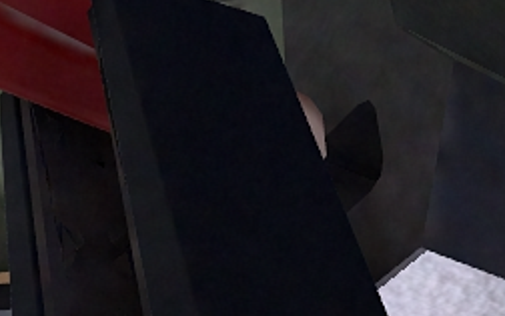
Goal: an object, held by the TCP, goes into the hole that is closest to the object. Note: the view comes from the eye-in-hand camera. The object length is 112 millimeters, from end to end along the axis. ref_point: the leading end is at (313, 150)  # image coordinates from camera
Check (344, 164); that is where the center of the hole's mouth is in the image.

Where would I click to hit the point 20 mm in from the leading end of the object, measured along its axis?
(197, 99)
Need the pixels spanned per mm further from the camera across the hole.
3.7
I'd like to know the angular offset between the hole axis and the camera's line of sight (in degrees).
59.1
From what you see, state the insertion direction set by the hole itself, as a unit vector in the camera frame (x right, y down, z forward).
[0.82, 0.41, 0.40]
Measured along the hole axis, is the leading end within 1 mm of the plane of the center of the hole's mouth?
yes
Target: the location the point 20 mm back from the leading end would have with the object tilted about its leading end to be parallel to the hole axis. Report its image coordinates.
(195, 102)
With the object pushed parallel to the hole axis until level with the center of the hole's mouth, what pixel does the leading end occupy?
(315, 151)
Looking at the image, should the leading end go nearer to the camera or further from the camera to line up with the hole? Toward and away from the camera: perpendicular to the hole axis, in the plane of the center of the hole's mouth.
nearer
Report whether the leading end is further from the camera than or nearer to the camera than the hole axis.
further
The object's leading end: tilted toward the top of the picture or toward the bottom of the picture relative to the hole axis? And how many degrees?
1.4° down
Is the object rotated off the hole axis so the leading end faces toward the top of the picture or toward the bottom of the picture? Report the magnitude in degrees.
1.4° down
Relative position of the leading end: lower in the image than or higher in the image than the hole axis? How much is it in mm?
0.2 mm higher
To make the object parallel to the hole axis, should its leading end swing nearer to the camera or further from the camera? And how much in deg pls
0.2° nearer
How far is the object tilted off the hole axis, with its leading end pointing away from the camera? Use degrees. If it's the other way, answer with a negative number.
0.2
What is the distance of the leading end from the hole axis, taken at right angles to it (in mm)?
9.0
